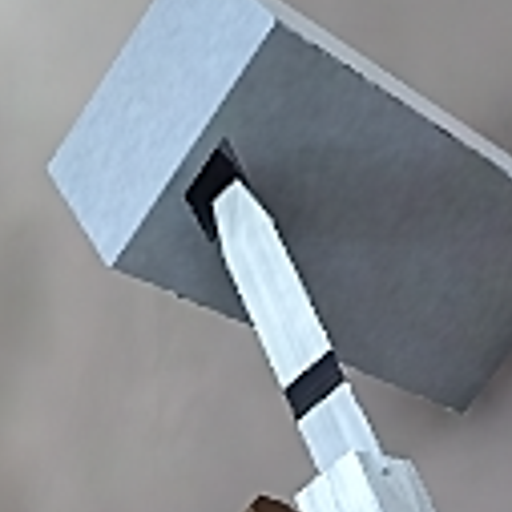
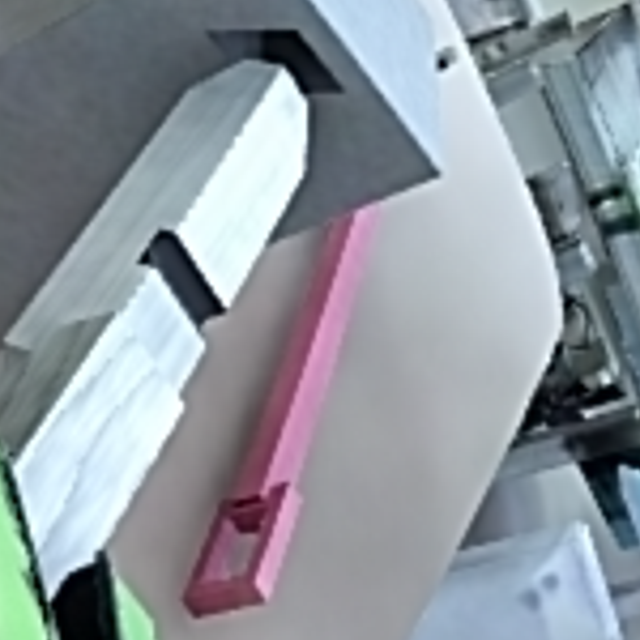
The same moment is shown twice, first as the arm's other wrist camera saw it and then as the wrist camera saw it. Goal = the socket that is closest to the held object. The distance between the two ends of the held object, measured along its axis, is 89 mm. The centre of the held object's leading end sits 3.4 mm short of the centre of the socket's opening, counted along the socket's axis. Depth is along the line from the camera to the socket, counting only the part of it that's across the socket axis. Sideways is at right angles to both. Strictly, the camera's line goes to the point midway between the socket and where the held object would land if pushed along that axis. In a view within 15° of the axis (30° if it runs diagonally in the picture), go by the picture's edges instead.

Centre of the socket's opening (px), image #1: [218, 191]
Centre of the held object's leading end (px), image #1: [228, 198]
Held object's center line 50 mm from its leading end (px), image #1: [342, 448]
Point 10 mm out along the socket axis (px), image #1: [241, 220]
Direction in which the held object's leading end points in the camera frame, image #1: [-0.39, -0.79, 0.47]
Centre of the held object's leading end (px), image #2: [277, 82]
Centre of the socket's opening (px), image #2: [276, 62]
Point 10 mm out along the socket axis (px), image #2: [273, 113]
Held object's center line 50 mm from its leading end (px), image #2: [114, 334]
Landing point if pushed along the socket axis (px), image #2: [278, 65]
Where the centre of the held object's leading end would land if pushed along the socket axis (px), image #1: [220, 189]

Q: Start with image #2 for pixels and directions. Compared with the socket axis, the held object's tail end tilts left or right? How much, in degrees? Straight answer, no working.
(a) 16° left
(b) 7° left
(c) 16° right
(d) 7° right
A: a

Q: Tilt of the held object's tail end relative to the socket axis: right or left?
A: Left

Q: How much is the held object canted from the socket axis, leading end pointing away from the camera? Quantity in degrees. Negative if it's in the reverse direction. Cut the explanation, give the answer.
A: 8

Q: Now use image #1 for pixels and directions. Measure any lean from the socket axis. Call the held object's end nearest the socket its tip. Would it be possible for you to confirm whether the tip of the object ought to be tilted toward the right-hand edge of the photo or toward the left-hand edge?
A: It ought to be tilted toward the left-hand edge.

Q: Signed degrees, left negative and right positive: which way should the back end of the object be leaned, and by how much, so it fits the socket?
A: +11°
